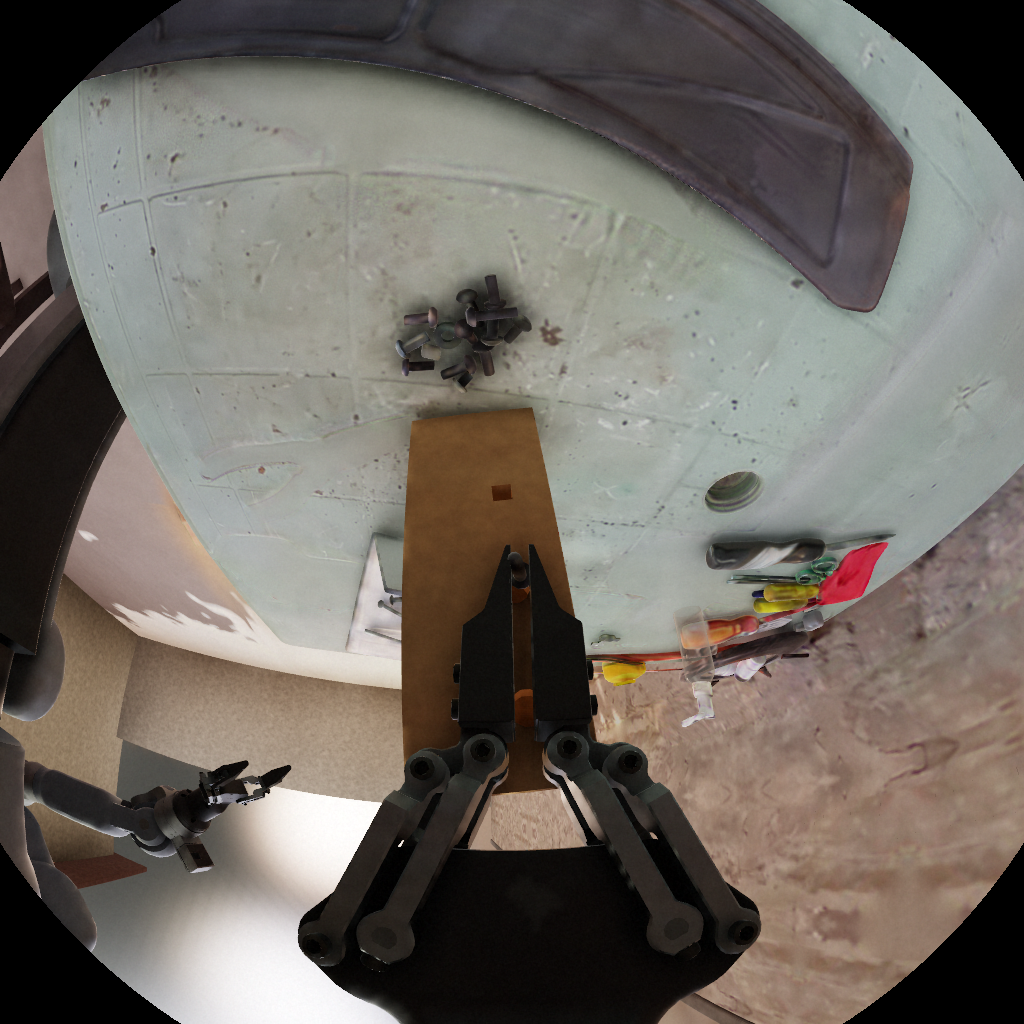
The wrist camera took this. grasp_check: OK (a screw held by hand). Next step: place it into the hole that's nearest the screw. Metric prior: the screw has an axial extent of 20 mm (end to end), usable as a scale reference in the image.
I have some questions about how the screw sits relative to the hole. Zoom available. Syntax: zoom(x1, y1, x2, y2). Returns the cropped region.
zoom(450, 530, 570, 650)
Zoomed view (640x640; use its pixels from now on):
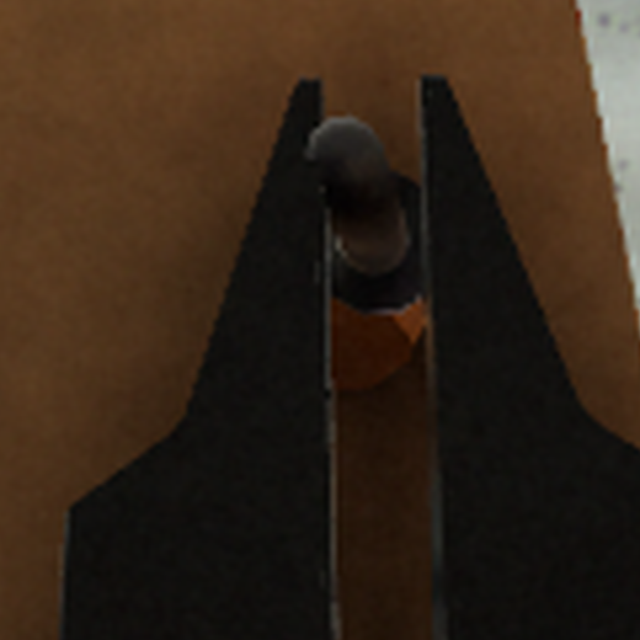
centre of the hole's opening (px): (336, 305)
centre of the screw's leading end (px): (375, 248)
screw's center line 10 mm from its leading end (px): (371, 207)
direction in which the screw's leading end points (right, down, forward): [0.04, 0.39, 0.92]
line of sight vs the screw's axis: 14°
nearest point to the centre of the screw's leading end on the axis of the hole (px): (334, 277)
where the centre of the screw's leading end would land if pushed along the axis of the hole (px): (376, 276)
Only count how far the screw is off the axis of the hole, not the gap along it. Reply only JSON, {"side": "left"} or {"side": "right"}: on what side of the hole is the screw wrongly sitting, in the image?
{"side": "right"}
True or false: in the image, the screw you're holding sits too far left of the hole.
False
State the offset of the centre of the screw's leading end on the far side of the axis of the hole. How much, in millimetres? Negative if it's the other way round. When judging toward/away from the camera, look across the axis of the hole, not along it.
1.9
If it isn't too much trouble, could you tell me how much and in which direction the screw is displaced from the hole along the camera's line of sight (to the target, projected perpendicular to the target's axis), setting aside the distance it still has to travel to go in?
1.9 mm away from the camera
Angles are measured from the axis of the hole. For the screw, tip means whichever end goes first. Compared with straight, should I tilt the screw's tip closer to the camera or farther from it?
Closer to the camera.
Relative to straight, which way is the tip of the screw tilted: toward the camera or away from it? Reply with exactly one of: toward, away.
away
